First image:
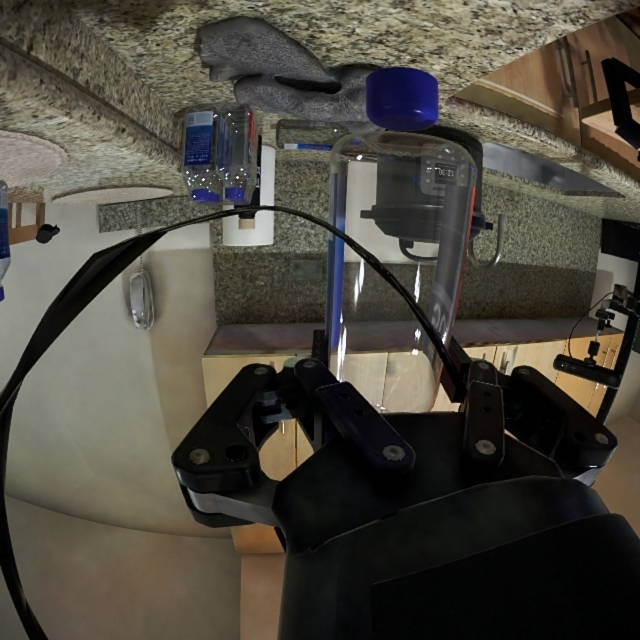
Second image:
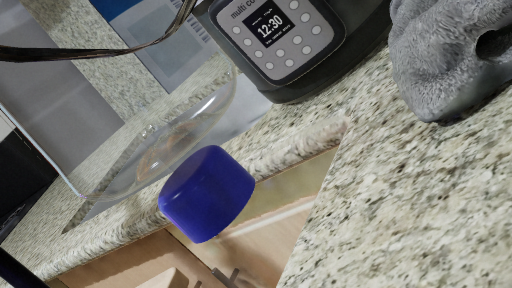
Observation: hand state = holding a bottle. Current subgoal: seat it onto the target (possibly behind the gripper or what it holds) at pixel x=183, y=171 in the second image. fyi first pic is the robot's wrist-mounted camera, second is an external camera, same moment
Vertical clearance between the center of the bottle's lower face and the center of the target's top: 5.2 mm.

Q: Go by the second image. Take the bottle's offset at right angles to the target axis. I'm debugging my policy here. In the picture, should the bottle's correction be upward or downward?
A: Downward
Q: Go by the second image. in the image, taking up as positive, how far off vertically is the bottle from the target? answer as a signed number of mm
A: +4.2 mm
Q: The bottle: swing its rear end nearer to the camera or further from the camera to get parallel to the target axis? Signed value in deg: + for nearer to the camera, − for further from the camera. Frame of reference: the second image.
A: 6
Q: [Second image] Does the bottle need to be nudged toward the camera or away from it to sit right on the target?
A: Toward it
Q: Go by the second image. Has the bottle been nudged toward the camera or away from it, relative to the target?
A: Away from it
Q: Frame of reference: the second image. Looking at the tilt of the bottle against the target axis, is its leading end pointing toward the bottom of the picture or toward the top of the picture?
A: Down
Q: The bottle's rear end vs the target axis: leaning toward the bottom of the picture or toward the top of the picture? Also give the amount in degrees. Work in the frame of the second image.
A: 6 deg up
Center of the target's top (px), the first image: [402, 123]
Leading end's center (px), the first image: [402, 139]
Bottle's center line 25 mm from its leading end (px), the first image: [399, 193]
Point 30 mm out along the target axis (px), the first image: [401, 190]
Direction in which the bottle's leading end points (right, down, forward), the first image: [0.02, -0.90, -0.43]
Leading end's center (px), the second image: [177, 150]
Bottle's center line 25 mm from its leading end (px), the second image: [130, 95]
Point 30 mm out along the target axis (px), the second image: [119, 111]
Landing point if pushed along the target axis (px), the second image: [188, 159]
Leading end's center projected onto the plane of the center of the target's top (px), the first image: [402, 129]
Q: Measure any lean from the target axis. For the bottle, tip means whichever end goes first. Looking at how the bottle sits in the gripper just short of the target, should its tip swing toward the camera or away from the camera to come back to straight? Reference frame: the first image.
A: Its tip should swing 8° away from the camera.
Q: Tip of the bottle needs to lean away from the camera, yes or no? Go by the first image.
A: Yes
